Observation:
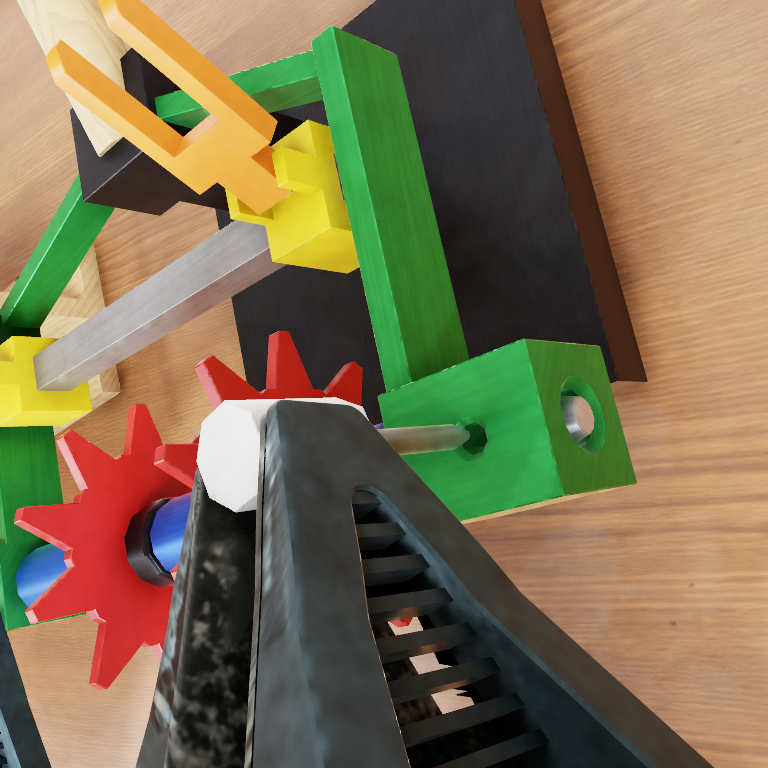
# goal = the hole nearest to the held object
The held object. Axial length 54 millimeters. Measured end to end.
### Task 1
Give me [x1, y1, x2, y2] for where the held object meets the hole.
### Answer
[380, 330, 550, 500]
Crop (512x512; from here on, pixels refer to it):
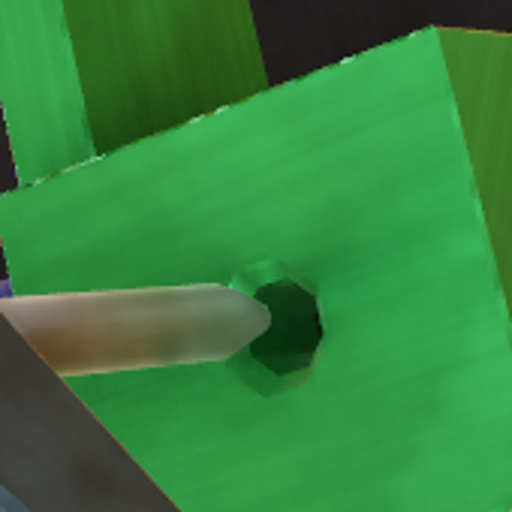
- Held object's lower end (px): (261, 317)
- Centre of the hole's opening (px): (271, 327)
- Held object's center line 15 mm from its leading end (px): (102, 331)
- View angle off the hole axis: 36°
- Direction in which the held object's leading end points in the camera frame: [0.67, -0.01, 0.75]
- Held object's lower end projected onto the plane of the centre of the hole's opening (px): (271, 317)
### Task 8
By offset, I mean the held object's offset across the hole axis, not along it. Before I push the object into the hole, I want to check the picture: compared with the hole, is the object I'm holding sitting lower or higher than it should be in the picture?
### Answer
higher
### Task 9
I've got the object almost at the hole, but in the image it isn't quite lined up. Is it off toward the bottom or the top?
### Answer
top
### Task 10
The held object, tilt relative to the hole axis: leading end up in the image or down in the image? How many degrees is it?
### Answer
1° up
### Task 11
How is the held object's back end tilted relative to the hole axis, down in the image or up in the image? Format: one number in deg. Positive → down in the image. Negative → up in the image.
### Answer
1
